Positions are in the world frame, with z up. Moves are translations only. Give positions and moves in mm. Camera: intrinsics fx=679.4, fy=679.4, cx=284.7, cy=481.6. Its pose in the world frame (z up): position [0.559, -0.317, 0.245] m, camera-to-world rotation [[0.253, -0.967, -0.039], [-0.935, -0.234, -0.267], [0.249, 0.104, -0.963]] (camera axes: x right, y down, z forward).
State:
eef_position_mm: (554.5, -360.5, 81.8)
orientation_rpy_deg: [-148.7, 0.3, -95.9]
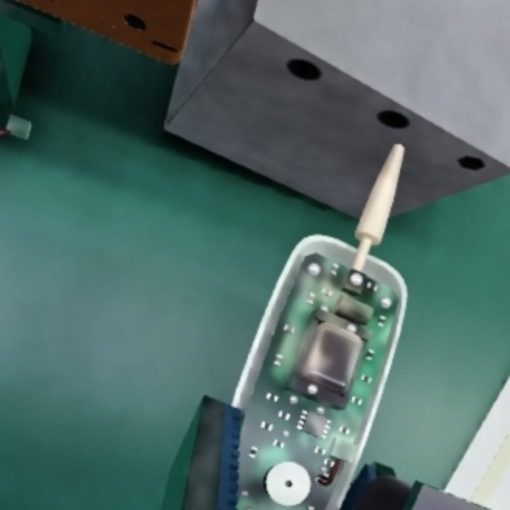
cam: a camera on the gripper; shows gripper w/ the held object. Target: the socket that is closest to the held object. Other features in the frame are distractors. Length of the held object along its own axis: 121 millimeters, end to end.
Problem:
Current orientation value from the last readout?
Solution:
[-148.7, 0.3, -95.9]

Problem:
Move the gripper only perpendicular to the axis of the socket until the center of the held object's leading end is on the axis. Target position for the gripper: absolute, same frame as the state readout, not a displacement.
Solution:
(554.5, -359.2, 75.5)

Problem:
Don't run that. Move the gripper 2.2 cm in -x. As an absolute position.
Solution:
(532.5, -360.5, 81.8)
